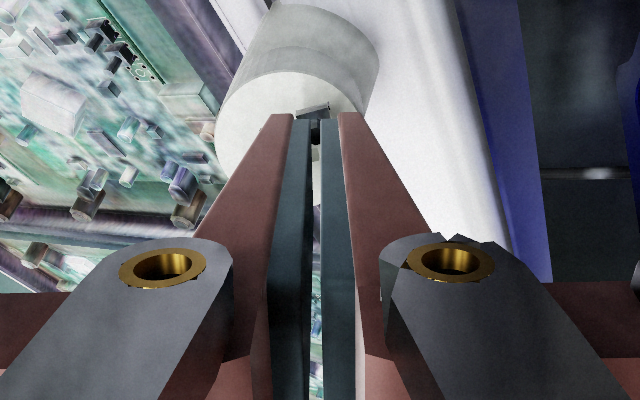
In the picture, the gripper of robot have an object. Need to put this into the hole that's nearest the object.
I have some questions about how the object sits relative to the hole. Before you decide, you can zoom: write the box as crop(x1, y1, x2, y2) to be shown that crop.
crop(210, 10, 410, 210)
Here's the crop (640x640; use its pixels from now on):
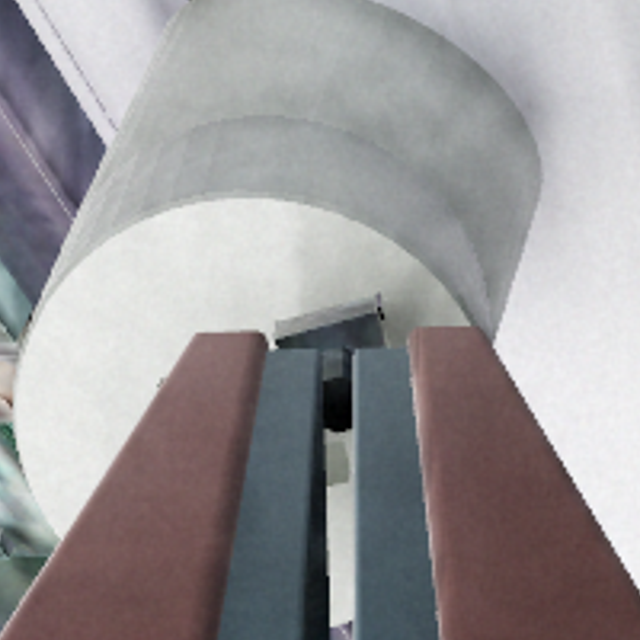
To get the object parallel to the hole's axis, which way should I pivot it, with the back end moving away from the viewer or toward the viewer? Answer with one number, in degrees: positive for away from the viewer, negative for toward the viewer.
6
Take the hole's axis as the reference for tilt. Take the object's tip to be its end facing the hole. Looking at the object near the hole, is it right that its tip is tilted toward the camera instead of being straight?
No
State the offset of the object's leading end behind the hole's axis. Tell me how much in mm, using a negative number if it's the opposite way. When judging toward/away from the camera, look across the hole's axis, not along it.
-6.9
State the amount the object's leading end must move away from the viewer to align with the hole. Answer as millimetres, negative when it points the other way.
6.9
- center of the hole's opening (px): [256, 430]
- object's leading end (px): [339, 348]
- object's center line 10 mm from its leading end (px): [339, 401]
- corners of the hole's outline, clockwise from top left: [154, 379], [315, 341], [354, 480], [200, 515]
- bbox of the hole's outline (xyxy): [154, 341, 354, 515]
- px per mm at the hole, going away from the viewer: 14.6
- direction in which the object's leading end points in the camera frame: [0.00, -0.41, 0.91]
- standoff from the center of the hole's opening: 1.9 mm
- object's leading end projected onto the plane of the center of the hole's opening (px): [340, 336]
